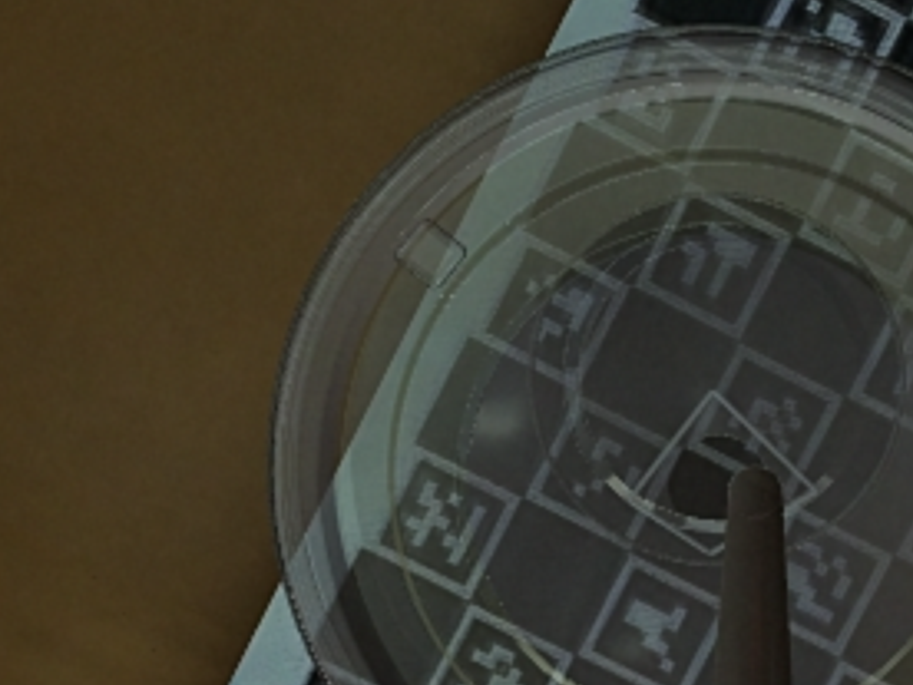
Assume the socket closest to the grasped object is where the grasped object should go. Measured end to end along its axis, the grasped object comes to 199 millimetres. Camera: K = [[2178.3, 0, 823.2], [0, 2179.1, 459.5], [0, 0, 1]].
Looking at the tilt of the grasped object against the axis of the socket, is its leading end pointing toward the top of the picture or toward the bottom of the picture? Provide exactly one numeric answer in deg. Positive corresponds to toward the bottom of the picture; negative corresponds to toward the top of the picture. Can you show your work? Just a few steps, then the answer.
Leading end at [755, 492]
50 mm back along its center line: [753, 597]
If it were straight, that would be at [749, 585]
The difference has a component of 11.9 px toward the bottom of the picture
At about 11.36 px/mm, that's 11.9 / 11.36 = 1.0 mm
Its back end leans asin(1.0 / 50) = 1° that way, so its leading end points toward the top of the picture
Final answer: -1
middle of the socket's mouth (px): [726, 474]
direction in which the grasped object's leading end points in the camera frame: [-0.03, -0.17, 0.99]
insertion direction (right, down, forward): [-0.02, -0.15, 0.99]
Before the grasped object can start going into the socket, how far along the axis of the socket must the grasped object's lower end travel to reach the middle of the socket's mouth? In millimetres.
Unclear from nearly end-on: probably 0 to 17 mm. A side view would help.
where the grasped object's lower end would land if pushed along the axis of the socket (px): [756, 481]
